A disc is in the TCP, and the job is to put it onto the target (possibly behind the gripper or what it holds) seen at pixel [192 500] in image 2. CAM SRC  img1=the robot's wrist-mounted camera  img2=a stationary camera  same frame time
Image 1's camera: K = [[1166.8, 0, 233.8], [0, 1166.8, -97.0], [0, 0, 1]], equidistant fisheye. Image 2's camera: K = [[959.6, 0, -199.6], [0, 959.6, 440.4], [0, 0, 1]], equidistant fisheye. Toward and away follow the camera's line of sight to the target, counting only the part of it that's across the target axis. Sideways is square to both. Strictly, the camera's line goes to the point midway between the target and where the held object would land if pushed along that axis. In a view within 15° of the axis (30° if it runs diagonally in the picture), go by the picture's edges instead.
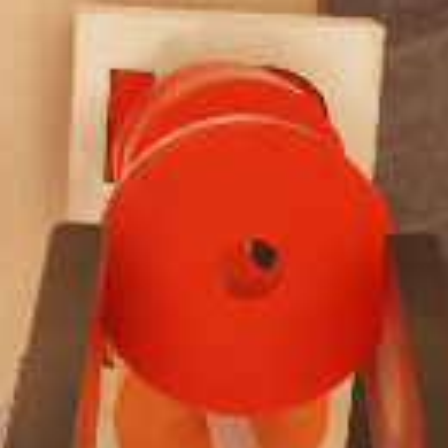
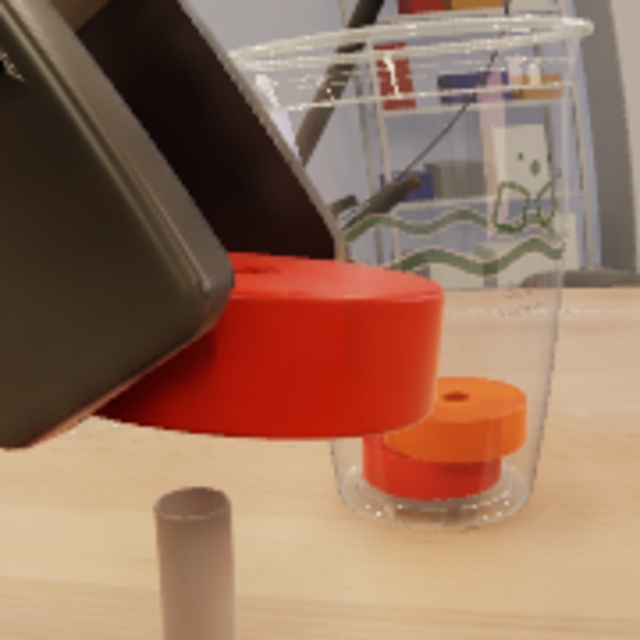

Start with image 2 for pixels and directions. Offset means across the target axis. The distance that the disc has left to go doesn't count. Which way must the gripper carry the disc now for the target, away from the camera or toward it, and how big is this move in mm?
Toward the camera, 5 mm.
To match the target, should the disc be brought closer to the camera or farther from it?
Closer
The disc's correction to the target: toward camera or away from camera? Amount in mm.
Toward camera, 5 mm.
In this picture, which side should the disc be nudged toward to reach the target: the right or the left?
It should be nudged toward the left.
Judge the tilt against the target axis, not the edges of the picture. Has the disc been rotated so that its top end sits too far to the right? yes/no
yes
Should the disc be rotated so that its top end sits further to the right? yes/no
no
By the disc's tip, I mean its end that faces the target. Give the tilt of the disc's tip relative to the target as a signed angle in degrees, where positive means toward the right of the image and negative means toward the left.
-9°
